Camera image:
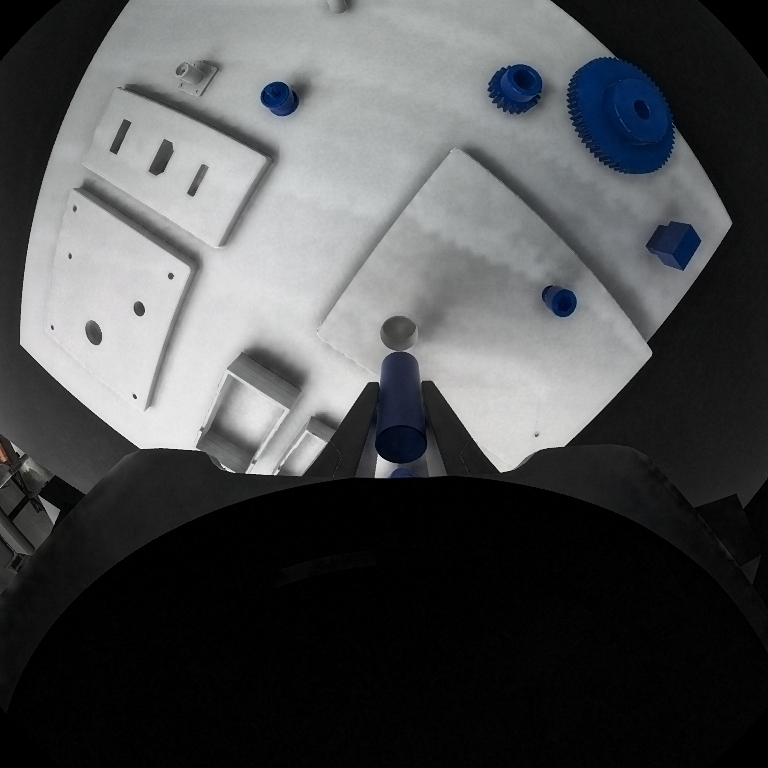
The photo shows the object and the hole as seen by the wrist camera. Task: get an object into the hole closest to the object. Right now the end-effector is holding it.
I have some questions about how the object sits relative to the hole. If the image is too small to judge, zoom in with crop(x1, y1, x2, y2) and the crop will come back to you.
crop(300, 260, 490, 450)
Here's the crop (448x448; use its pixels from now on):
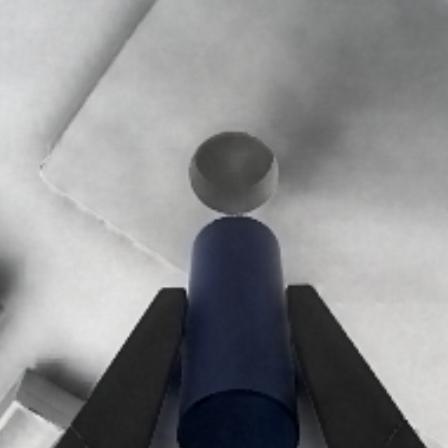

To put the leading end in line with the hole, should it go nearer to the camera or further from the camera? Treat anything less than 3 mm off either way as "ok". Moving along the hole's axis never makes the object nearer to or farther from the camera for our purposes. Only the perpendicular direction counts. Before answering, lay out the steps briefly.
Leading end at x=235, y=254, hole at x=233, y=173
Gap along the axis ≈ 15.4 mm
Pushed straight in, it lands at x=235, y=220
Its miss has a component of 47.2 px further from the camera
Scale that way ≈ 4.8 px/mm
Offset = 47.2 / 4.8 = 9.8 mm
Answer: nearer

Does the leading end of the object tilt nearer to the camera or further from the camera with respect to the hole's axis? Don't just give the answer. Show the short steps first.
If it were straight, the object would be seen about 25° from end-on
It's seen about 29° from end-on
Its back end leans 29 - 25 = 4° further from the camera, so its leading end points nearer to the camera
Answer: nearer
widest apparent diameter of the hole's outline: 88 px
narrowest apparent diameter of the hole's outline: 82 px
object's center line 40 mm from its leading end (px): x=237, y=395
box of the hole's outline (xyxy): [189, 131, 277, 214]
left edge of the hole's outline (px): x=189, y=173
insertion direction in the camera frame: [0.04, -0.47, 0.88]
